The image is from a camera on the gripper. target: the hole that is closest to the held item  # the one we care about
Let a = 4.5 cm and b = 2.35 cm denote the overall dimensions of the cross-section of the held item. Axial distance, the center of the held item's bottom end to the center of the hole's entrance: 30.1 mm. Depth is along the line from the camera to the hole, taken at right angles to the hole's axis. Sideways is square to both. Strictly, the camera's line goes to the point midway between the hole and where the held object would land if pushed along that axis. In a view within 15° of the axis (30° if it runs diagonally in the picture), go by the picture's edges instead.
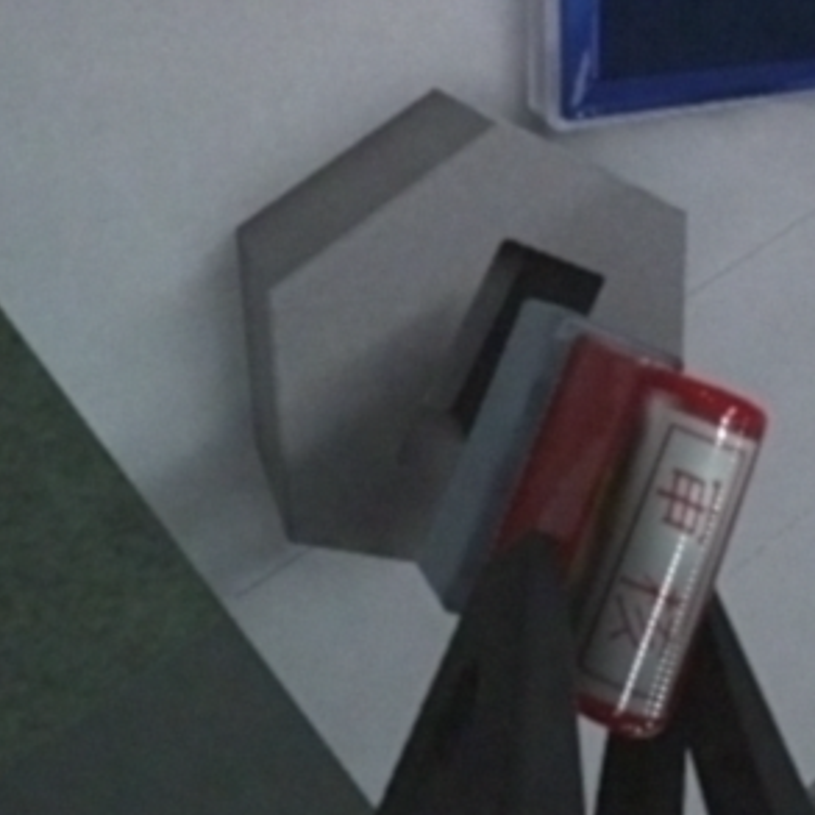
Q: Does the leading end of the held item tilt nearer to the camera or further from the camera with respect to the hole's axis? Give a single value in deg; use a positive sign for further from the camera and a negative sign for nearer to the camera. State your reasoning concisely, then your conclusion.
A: If it were straight, the held item would be seen about 40° from end-on
It's seen about 23° from end-on
Its rear end leans 40 - 23 = 17° nearer to the camera, so its leading end points further from the camera
=> +17
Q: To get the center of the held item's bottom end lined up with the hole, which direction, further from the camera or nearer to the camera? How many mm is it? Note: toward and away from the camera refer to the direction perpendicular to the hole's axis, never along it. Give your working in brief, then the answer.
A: Leading end at x=535, y=451, hole at x=504, y=365
Gap along the axis ≈ 30.1 mm
Pushed straight in, it lands at x=469, y=371
Its miss has a component of 19.0 px nearer to the camera
Scale that way ≈ 4.24 px/mm
Offset = 19.0 / 4.24 = 4.5 mm
=> further, 4.5 mm
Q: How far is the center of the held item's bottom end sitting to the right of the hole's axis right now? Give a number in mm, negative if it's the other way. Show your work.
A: Leading end at x=535, y=451, hole at x=504, y=365
Gap along the axis ≈ 30.1 mm
Pushed straight in, it lands at x=469, y=371
Its miss has a component of 29.8 px to the left
Scale that way ≈ 5.34 px/mm
Offset = 29.8 / 5.34 = 5.6 mm
=> -5.6
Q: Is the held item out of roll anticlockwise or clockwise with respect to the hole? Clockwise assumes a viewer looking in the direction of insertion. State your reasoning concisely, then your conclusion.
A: Across its leading end, its midline runs from x=481, y=589 to x=585, y=322
Matched to the hole, that would run from x=484, y=590 to x=582, y=320
So it's rolled about 2° clockwise
=> clockwise
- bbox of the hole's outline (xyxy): [391, 235, 607, 487]
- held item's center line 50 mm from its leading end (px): x=671, y=549
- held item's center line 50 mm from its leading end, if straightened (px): x=706, y=659
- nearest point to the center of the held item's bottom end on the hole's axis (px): x=573, y=442
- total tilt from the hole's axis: 18°
